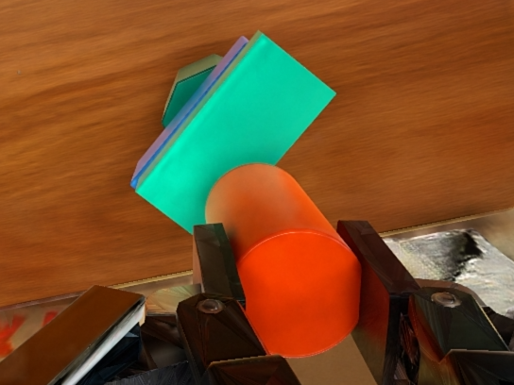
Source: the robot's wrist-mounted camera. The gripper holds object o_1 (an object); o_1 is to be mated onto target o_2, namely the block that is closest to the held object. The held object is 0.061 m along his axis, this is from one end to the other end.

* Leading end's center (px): (255, 210)
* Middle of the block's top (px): (233, 143)
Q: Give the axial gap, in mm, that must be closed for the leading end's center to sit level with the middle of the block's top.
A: Unclear from nearly end-on: about 0 to 11 mm. A look from the side would settle it.
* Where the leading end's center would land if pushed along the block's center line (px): (253, 204)
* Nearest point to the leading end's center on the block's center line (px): (234, 148)
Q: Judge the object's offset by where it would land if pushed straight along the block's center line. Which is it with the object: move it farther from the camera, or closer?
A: Move it closer to the camera, 20 mm.
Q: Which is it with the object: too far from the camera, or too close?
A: Too far from the camera, 20 mm.
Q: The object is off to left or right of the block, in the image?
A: Right
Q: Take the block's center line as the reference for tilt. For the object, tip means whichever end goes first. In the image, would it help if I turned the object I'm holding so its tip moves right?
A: Yes
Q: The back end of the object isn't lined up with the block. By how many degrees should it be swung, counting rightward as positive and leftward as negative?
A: -3.3°
